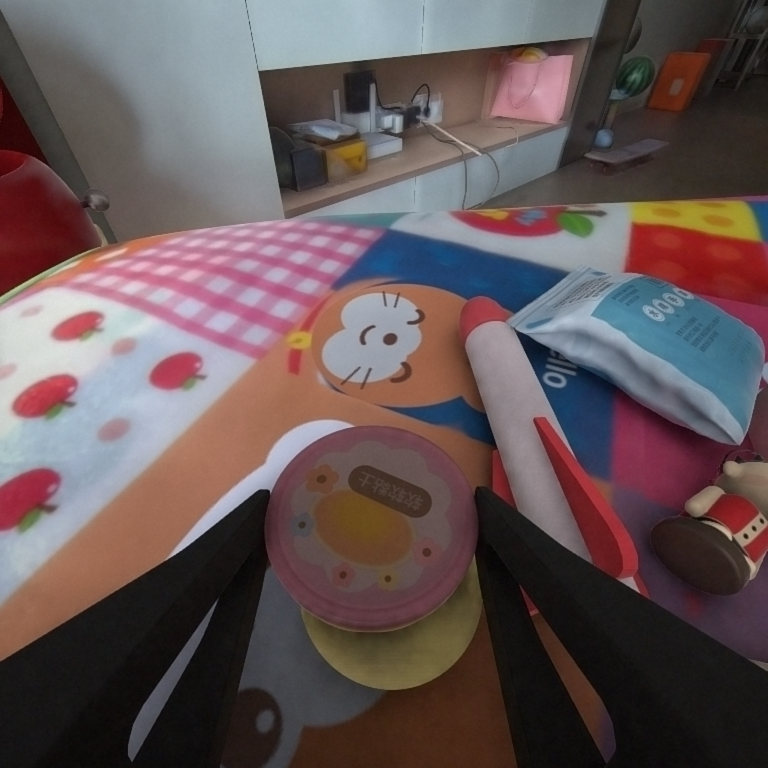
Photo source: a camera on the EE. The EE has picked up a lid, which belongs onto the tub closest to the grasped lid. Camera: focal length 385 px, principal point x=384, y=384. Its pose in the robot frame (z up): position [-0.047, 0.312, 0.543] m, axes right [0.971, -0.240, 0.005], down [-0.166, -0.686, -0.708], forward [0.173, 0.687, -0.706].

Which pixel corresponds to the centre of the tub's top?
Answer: x=390, y=574
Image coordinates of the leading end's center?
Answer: x=372, y=519
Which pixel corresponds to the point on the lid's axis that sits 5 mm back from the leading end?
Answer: x=372, y=511
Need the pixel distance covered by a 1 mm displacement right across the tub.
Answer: 3.5
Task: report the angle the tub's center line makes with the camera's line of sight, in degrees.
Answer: 18.8
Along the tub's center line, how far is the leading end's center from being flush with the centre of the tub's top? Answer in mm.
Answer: 9.8 mm
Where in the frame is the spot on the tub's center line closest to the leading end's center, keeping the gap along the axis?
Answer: x=391, y=561
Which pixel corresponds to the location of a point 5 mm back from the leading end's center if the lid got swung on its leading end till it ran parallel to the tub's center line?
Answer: x=372, y=511
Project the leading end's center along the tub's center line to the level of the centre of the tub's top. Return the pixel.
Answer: x=372, y=534
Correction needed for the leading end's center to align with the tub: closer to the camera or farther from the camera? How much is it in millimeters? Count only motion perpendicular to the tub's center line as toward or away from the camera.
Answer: 11.7 mm closer
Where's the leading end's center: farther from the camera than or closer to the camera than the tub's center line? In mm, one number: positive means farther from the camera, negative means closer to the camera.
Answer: +11.7
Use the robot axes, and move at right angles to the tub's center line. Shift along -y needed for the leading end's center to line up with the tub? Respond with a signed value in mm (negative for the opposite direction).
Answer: +12.6
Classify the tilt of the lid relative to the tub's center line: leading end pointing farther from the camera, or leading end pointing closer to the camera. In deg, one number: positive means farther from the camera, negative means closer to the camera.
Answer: -1.1
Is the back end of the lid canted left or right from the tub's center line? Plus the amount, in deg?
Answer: 0.4 degrees right
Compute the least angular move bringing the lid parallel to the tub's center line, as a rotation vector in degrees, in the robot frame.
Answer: [1, -1, 0]
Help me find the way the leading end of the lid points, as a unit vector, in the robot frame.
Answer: [-0.01, -0.02, -1.00]
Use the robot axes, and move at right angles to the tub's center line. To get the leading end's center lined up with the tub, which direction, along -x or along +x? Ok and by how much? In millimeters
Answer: 2.3 mm +x
